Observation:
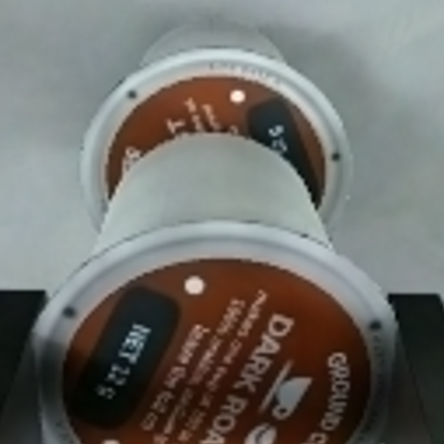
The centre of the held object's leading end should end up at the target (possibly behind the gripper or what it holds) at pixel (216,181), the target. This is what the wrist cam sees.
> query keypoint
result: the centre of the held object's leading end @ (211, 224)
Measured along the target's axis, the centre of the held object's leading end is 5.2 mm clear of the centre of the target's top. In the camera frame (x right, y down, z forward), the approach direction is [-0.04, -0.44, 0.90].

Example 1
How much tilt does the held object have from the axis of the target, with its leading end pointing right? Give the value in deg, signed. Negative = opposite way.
0
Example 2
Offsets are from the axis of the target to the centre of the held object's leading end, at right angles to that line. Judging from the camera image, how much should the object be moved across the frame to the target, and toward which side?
1.3 mm toward the right
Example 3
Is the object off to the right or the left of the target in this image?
The left
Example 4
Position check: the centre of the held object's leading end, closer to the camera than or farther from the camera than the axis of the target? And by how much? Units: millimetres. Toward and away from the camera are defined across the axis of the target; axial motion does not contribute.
Farther, 6.1 mm
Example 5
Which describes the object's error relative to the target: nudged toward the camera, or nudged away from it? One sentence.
It's nudged away from the camera.
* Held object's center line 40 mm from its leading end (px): (216, 366)
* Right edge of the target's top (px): (334, 178)
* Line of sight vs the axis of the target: 27 degrees
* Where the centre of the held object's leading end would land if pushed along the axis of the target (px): (210, 210)
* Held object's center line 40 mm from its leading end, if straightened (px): (214, 368)
